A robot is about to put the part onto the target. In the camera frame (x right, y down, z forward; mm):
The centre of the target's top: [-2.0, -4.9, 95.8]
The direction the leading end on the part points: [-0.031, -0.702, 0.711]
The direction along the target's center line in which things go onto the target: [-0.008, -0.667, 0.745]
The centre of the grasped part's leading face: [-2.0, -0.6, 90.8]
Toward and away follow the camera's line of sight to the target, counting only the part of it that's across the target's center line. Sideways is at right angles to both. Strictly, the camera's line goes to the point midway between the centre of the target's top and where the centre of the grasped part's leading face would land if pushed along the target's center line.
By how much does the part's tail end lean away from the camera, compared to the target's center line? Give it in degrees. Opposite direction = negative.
+3

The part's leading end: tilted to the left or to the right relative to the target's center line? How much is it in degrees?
Left, 1°

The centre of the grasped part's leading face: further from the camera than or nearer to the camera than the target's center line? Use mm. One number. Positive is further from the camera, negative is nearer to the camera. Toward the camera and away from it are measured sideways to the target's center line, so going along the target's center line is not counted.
-0.1
